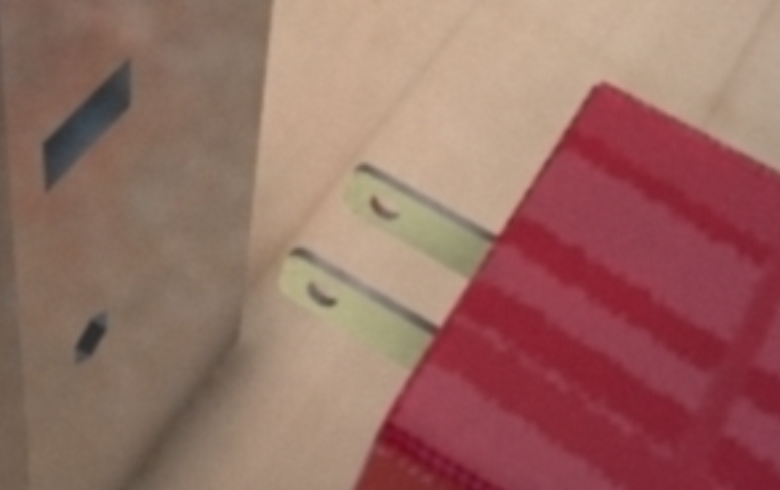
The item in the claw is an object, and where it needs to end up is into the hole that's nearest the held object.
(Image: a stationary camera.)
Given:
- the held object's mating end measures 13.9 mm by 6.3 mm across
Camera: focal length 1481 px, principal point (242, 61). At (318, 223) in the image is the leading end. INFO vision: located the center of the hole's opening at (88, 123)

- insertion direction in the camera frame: [-0.86, -0.39, 0.34]
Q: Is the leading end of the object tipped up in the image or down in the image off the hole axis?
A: up
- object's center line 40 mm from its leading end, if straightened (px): (723, 421)
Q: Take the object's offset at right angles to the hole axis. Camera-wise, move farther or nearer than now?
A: Nearer
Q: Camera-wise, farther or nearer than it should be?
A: Farther
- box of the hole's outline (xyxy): [42, 55, 131, 194]
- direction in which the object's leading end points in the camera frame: [-0.84, -0.47, 0.27]
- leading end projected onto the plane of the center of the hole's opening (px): (107, 119)
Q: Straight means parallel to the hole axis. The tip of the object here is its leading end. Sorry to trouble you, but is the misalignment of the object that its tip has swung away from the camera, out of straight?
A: No
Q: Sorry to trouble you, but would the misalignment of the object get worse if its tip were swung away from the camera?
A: No
